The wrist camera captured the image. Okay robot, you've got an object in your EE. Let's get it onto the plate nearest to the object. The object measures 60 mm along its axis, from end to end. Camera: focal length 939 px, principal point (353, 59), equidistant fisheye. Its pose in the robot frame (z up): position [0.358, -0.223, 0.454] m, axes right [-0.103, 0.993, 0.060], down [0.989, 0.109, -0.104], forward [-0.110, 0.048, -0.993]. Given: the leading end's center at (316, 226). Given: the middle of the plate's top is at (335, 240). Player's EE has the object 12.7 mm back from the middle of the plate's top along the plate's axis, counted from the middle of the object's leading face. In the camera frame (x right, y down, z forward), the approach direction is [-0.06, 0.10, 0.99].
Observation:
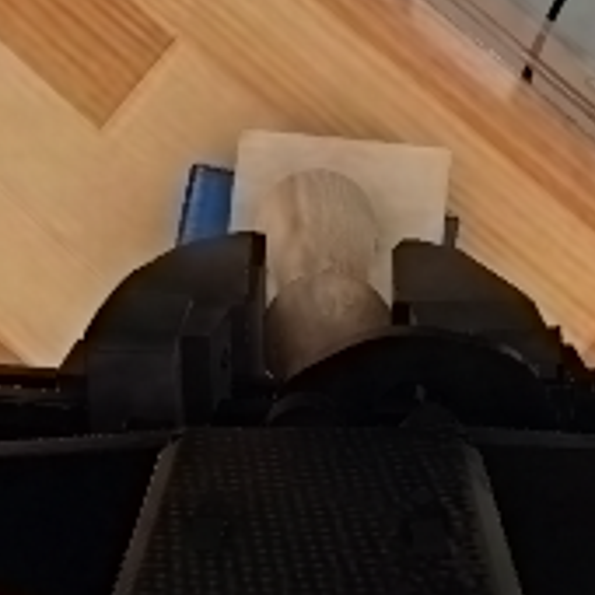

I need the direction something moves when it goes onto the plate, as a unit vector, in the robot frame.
[0.00, 0.00, -1.00]
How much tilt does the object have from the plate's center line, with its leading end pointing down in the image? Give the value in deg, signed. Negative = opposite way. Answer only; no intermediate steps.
-14.9
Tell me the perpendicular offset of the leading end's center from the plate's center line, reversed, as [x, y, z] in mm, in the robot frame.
[3.4, 4.7, 0.0]
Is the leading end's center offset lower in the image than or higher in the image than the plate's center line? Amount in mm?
Higher, 3.8 mm
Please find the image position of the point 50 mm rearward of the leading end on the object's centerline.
(328, 338)
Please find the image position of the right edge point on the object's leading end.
(377, 225)
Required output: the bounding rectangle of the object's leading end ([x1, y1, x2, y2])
[255, 167, 377, 282]
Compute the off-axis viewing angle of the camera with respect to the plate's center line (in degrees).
5.6°
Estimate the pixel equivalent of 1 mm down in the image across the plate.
4.7
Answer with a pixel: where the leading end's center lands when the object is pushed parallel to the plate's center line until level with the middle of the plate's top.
(315, 222)
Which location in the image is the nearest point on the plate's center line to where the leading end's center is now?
(338, 245)
